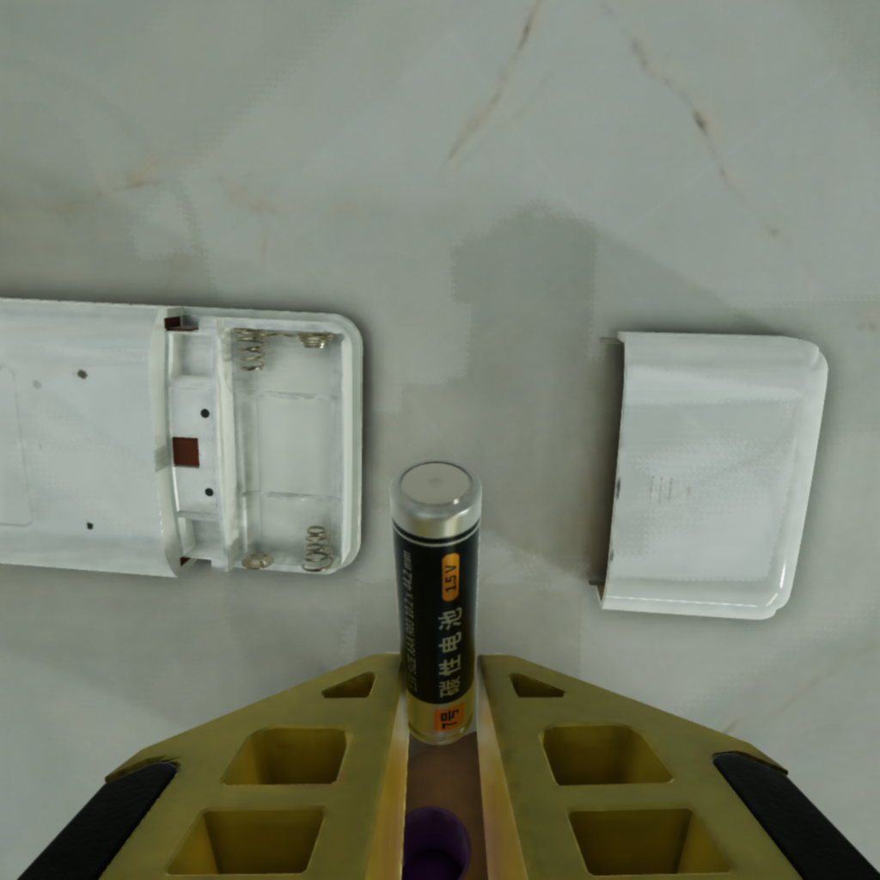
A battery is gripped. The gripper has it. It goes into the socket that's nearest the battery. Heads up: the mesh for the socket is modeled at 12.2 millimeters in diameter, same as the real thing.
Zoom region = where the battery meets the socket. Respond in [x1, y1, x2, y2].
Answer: [250, 480, 650, 880]
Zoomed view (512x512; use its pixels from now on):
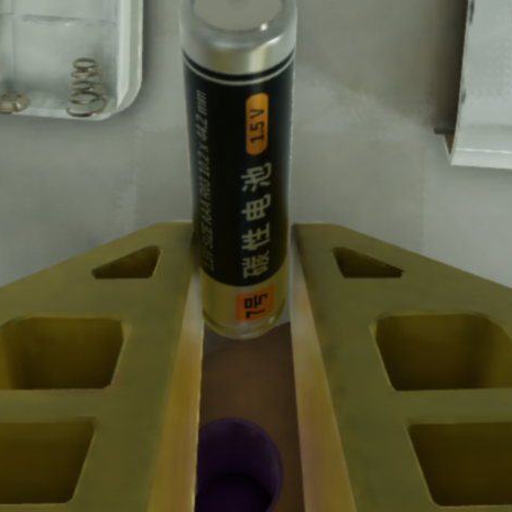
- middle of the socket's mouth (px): [230, 472]
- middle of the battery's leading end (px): [241, 305]
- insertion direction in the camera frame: [0.01, 0.82, 0.57]
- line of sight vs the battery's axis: 32.2 degrees
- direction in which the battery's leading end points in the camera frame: [0.01, 0.83, 0.56]
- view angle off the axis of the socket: 22.2 degrees
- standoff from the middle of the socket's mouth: 24.6 mm
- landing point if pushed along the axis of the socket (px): [244, 409]
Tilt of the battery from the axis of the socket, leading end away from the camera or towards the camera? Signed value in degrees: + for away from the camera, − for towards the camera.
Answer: -0.9
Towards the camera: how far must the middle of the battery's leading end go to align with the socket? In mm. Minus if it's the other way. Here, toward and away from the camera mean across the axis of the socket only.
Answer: 7.6
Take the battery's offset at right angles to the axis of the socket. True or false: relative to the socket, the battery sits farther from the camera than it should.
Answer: True
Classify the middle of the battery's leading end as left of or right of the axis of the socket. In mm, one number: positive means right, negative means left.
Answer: 2.2
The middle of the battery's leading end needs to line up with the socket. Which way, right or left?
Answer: left
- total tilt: 1.1 degrees
